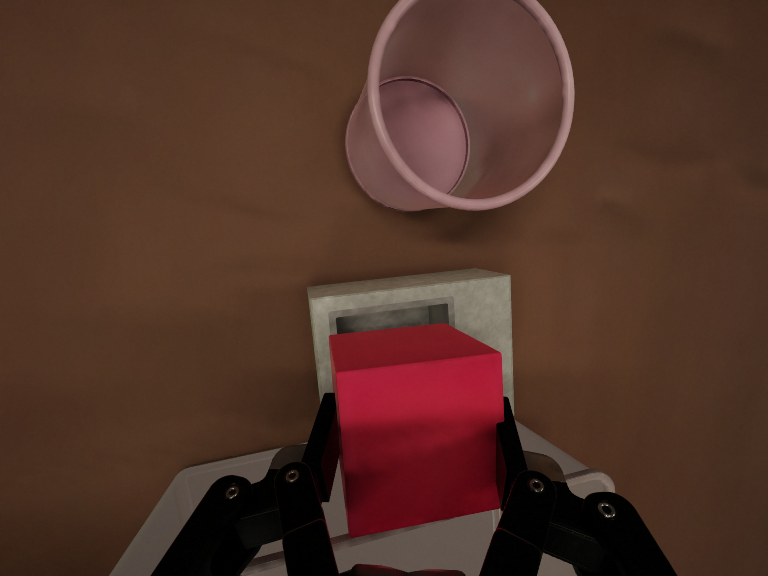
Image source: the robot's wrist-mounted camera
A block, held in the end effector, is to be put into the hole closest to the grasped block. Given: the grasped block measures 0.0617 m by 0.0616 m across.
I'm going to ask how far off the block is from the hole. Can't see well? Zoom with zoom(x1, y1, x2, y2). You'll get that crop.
zoom(310, 260, 550, 500)
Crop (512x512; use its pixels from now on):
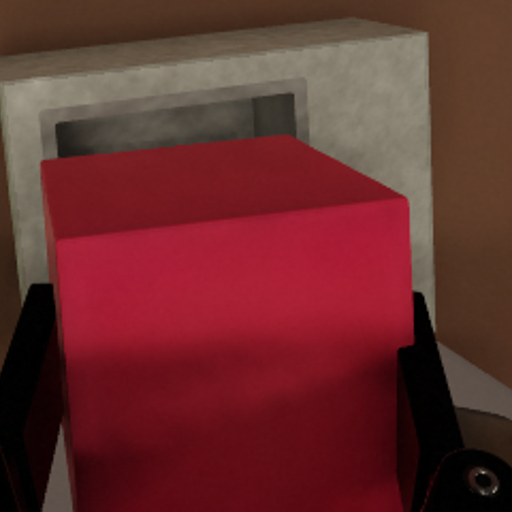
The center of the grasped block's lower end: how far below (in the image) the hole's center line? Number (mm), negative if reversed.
4.8
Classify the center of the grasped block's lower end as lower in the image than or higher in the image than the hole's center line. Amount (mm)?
4.8 mm lower
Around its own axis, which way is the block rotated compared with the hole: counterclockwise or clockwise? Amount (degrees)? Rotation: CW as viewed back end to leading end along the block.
1.4° clockwise
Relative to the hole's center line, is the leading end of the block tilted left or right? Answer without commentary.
Right
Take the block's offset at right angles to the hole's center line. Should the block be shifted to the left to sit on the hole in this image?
No
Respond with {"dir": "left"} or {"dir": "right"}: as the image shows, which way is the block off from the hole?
{"dir": "left"}
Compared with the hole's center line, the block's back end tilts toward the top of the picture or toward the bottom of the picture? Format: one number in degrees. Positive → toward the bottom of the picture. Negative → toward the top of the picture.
-2.9
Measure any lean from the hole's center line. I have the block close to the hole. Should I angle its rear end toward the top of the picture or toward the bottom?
Bottom
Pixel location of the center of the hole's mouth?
[187, 225]
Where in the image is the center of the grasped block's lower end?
[175, 269]
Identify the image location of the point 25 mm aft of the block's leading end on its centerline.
[199, 309]
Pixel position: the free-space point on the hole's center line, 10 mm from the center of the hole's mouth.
[197, 238]
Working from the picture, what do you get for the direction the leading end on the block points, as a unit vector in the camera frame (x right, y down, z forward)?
[-0.18, -0.09, 0.98]
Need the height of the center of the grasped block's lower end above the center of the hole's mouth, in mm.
17.2
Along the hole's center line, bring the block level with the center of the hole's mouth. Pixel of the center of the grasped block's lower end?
[159, 244]
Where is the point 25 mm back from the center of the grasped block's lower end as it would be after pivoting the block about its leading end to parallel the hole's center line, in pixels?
[204, 314]
